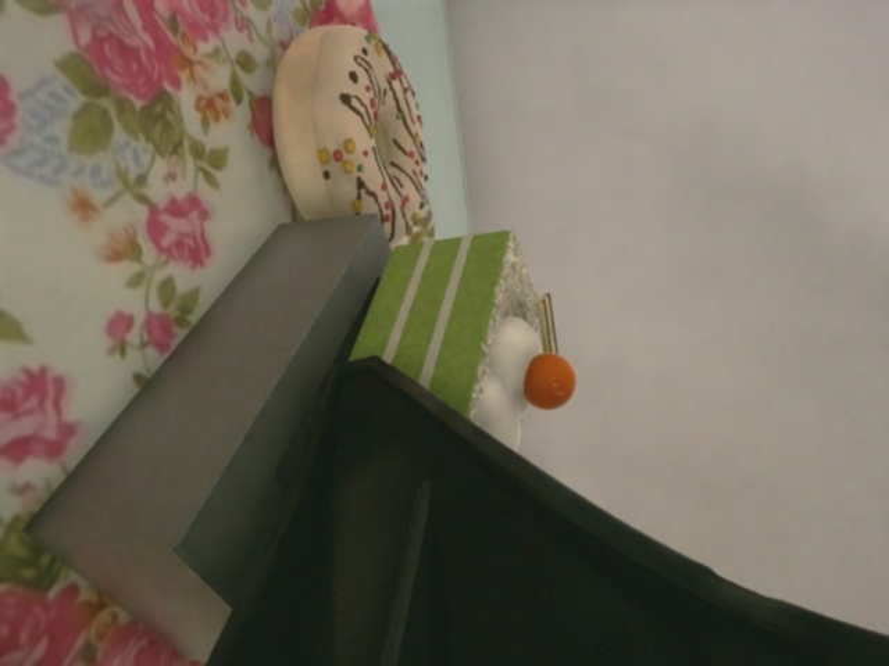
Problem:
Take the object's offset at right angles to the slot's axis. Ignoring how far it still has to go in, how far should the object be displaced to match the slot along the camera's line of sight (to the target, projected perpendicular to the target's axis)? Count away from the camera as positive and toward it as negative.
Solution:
+3.4 mm

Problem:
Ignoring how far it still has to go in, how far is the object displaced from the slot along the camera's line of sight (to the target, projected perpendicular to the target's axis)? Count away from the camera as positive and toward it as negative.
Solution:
-3.4 mm

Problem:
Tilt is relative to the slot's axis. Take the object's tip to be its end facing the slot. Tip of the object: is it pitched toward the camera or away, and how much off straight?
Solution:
Away, 6°

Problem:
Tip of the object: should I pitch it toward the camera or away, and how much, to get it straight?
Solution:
Toward, 6°

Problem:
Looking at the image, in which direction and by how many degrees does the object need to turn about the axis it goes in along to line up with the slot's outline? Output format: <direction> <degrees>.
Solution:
clockwise 10

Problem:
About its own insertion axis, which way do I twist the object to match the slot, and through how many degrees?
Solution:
Clockwise, through 10 degrees.

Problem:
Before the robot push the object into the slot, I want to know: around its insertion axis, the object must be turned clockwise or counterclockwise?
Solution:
Clockwise

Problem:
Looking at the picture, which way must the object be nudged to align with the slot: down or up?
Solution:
Down

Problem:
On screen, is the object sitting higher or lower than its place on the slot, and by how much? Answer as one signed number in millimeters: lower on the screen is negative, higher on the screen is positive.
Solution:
+6.1 mm
